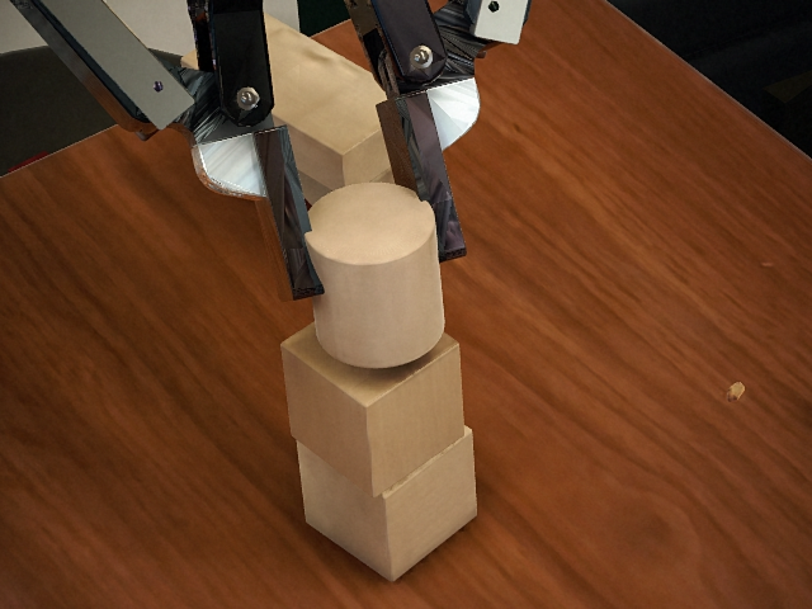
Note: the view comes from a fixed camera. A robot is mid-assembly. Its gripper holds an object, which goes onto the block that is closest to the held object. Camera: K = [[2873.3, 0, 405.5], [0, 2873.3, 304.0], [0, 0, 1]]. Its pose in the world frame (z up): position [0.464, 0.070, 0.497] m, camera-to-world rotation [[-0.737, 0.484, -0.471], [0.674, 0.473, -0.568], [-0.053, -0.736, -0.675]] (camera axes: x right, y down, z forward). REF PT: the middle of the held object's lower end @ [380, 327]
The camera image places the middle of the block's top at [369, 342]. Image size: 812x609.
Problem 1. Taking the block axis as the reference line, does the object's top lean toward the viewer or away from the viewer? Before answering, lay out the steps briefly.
If it were straight, the object would be seen about 47° from end-on
It's seen about 50° from end-on
Its top leans 50 - 47 = 3° away from the viewer, so its lower end points toward the viewer
Answer: away

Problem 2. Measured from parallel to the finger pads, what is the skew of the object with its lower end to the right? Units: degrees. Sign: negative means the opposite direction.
1

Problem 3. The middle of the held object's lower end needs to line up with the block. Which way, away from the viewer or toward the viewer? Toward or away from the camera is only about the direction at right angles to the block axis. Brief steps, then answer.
Lower end at [380, 327], block at [369, 342]
Gap along the axis ≈ 5.6 mm
Pushed straight on, it lands at [382, 345]
Its miss has a component of 4.8 px toward the viewer
Scale that way ≈ 3.07 px/mm
Offset = 4.8 / 3.07 = 1.6 mm
Answer: away

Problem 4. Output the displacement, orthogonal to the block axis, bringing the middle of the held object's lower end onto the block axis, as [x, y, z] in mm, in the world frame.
[1.1, -2.9, 0.0]

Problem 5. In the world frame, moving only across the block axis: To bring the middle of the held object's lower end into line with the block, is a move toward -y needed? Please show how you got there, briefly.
Move to the right ≈ -2.7 mm, along [-0.78, 0.63, 0.00]
Move away from the viewer ≈ 1.6 mm, along [-0.63, -0.78, 0.00]
y: -2.7 × 0.63 + 1.6 × -0.78 = -2.9 mm
Answer: yes

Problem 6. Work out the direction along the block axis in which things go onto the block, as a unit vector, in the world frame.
[0.00, 0.00, -1.00]
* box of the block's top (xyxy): [277, 280, 461, 407]
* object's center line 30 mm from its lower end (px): [369, 220]
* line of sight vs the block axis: 47°
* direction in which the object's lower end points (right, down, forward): [0.07, 0.77, 0.64]
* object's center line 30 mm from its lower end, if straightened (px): [372, 224]
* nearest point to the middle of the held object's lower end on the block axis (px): [368, 323]
